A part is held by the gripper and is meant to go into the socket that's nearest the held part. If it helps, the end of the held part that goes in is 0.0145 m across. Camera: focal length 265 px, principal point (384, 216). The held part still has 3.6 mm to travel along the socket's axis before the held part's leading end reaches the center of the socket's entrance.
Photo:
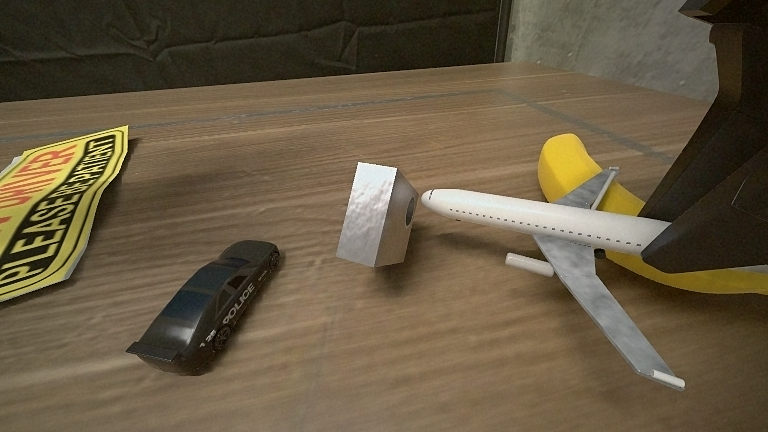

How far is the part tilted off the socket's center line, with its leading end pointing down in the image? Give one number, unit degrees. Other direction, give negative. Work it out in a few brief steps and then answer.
Leading end at (421, 197)
50 mm back along its center line: (520, 215)
If it were straight, that would be at (519, 215)
The difference has a component of 0.0 px down in the image
At about 2.08 px/mm, that's 0.0 / 2.08 = 0.0 mm
Its back end leans asin(0.0 / 50) = 0° that way
=> 0
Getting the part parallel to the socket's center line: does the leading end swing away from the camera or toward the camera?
toward
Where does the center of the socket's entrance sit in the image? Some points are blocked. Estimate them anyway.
(410, 211)
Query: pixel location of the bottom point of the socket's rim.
(407, 226)
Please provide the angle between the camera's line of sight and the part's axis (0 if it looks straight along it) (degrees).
73°
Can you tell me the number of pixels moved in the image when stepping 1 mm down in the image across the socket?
1.8
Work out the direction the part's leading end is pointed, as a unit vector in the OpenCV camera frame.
[-0.89, -0.20, 0.40]
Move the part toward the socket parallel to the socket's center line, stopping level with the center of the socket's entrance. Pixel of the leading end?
(414, 196)
